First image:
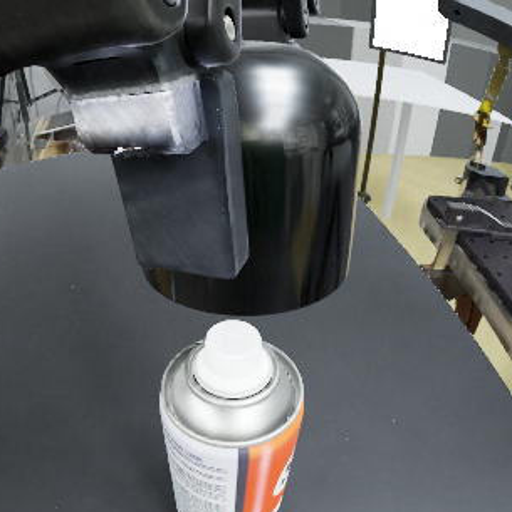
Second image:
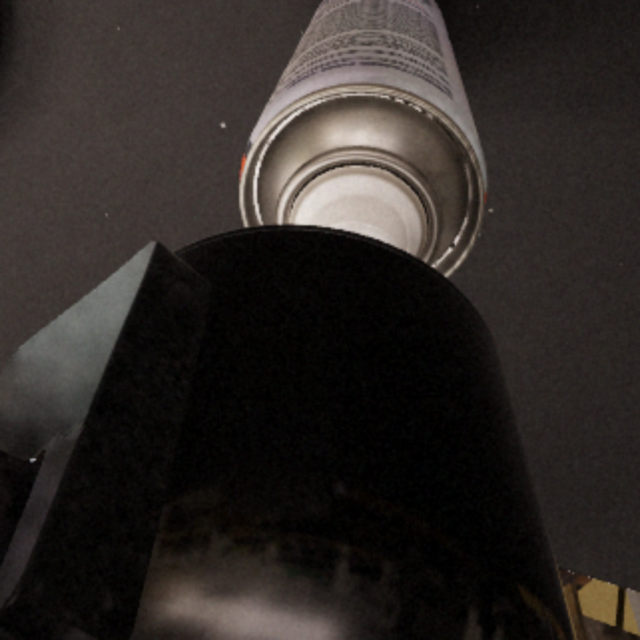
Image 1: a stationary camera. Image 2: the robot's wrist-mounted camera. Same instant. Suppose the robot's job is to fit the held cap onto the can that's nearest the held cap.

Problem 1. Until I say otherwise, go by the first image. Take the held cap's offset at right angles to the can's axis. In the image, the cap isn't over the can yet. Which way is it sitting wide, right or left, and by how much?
Right, 3 mm

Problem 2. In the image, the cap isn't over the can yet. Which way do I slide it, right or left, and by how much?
Left, 3 mm

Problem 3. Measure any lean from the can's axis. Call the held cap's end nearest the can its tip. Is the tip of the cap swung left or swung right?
It's swung right.

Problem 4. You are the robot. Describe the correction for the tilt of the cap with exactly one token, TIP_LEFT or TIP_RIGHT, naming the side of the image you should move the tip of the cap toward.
TIP_LEFT

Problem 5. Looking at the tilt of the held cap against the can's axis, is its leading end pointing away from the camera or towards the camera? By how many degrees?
towards, 3 degrees

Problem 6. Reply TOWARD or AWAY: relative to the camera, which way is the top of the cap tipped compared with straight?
AWAY

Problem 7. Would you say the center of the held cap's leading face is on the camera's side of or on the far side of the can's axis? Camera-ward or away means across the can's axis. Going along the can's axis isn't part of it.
camera's side
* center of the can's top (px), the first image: [233, 337]
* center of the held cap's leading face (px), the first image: [245, 252]
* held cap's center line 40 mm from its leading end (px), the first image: [240, 98]
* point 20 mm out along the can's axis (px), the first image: [234, 287]
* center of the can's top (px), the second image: [353, 267]
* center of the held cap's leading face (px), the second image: [297, 403]
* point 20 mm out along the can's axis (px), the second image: [346, 337]
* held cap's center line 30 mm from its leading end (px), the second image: [274, 629]
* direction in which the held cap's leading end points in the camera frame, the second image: [0.04, -0.54, 0.84]
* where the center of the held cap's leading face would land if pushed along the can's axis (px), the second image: [322, 263]
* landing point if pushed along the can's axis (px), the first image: [241, 348]

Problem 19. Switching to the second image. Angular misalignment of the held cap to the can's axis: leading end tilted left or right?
left

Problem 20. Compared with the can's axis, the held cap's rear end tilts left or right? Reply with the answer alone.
right
